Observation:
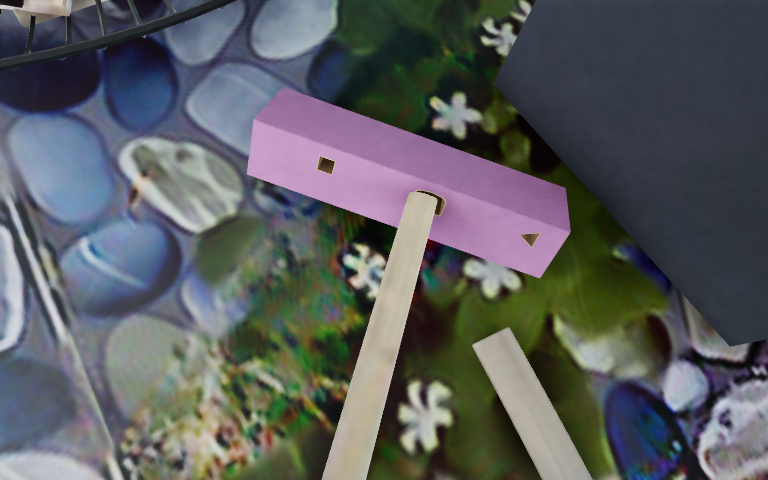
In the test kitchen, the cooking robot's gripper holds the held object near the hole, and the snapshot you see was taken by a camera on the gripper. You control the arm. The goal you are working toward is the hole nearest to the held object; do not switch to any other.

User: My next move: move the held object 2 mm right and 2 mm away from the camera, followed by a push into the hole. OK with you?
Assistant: Not yet. Tilt the held object's back end 12 degrees toward the camera, pivoting on its leading end. Twist it 6 degrees clockwise, as seen from its back end. Then make that move, and slide it straight in.
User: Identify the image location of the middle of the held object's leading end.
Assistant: (422, 198)
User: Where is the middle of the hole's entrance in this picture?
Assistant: (428, 201)
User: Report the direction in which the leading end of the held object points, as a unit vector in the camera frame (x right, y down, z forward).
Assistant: [0.24, -0.75, 0.62]
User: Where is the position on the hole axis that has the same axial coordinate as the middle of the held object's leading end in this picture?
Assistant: (427, 205)
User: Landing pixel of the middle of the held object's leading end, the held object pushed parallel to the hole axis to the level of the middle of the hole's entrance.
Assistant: (423, 195)
